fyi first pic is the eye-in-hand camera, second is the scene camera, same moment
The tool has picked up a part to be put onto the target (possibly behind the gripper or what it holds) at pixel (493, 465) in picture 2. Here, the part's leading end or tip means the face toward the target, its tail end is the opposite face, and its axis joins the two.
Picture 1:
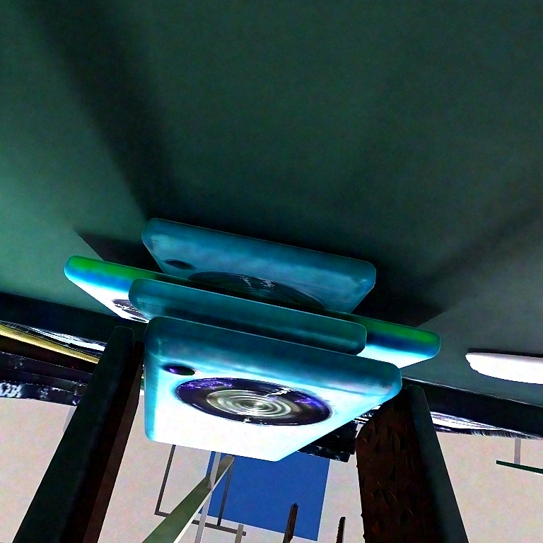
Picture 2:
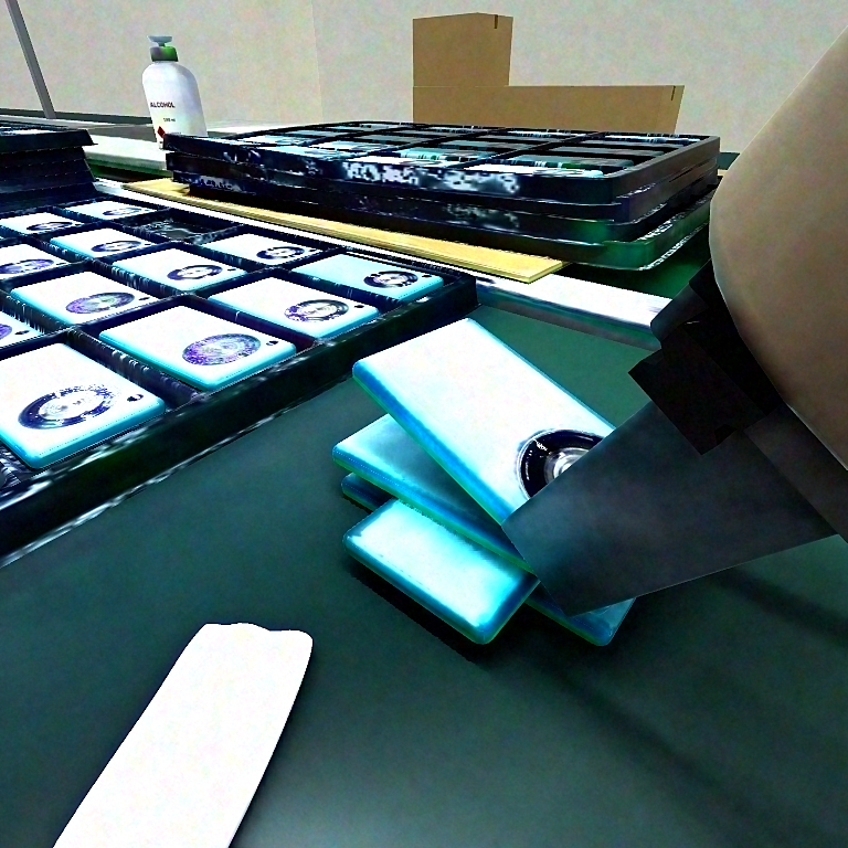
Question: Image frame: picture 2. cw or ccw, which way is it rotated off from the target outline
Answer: cw
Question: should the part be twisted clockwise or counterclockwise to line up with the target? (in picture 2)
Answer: counterclockwise
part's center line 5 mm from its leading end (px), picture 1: (236, 418)
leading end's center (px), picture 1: (239, 401)
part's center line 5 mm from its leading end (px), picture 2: (519, 429)
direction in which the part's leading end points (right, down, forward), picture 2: [-0.13, 0.69, 0.71]
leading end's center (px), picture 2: (515, 440)
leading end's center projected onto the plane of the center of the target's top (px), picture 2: (511, 474)
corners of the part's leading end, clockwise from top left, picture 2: (348, 375), (466, 327), (706, 513), (594, 623)
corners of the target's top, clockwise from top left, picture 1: (125, 306), (361, 357), (311, 386), (192, 360)
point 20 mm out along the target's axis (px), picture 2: (497, 415)
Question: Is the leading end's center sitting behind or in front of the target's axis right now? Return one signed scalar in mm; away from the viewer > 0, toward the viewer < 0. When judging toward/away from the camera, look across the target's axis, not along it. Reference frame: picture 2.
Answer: -4.2
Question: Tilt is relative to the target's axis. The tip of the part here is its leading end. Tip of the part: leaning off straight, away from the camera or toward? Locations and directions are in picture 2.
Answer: Away
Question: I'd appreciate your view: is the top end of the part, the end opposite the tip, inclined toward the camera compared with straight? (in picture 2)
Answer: Yes
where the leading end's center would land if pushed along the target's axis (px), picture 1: (249, 356)
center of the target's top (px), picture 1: (248, 359)
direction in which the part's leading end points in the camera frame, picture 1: [0.12, -0.84, 0.53]
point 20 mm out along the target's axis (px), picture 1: (234, 421)
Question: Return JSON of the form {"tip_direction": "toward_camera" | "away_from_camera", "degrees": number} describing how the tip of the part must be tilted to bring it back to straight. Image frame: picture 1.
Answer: {"tip_direction": "toward_camera", "degrees": 14}
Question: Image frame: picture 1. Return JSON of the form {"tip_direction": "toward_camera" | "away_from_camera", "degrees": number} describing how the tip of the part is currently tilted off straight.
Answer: {"tip_direction": "away_from_camera", "degrees": 14}
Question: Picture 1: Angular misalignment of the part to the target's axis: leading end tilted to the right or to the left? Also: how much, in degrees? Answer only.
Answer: left, 4°
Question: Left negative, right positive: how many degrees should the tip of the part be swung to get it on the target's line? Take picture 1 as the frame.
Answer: 4°
